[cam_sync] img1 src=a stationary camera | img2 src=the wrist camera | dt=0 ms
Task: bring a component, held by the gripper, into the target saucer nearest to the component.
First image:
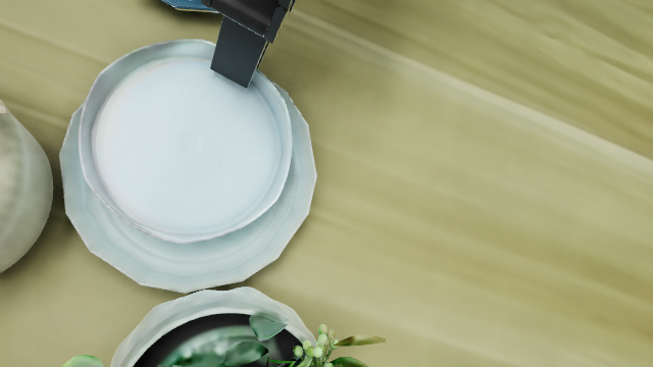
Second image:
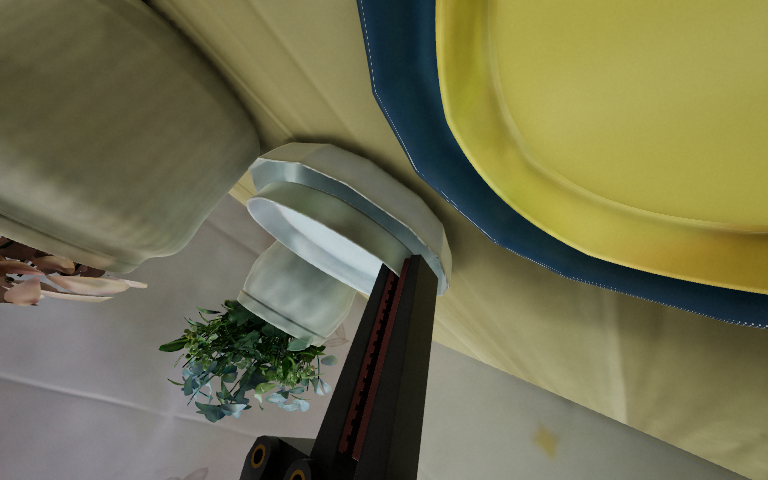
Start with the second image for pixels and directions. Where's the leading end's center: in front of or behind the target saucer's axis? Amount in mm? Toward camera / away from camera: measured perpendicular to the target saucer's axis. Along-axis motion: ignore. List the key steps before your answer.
Leading end at (347, 239), target saucer at (346, 242)
Gap along the axis ≈ 1.6 mm
Pushed straight in, it lands at (349, 237)
Its miss has a component of 5.6 px toward the viewer
Scale that way ≈ 0.47 px/mm
Offset = 5.6 / 0.47 = 11.9 mm
Answer: 11.9 mm in front
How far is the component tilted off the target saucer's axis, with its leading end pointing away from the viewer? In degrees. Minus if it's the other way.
0
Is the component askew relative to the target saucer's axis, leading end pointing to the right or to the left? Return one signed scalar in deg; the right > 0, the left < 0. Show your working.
Leading end at (347, 239)
10 mm back along its center line: (339, 253)
If it were straight, that would be at (338, 252)
The difference has a component of 0.3 px to the right
At about 1.71 px/mm, that's 0.3 / 1.71 = 0.2 mm
Its rear end leans asin(0.2 / 10) = 1° that way, so its leading end points to the left
Answer: -1
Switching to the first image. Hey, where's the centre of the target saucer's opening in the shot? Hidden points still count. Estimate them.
(195, 165)
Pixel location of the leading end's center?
(190, 144)
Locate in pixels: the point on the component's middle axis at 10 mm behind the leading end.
(190, 140)
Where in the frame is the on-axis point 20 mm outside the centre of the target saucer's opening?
(195, 158)
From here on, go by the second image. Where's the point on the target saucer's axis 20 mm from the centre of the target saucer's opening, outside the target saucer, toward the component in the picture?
(329, 268)
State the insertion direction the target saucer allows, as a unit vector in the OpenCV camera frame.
[0.47, -0.80, 0.36]
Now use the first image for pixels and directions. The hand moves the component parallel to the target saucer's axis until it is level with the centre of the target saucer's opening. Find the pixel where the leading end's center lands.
(190, 145)
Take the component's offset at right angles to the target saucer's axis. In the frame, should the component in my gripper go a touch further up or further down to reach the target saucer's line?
down
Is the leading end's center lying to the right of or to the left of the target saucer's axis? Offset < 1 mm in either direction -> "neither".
Left
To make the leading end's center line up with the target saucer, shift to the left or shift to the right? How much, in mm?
3.3 mm right
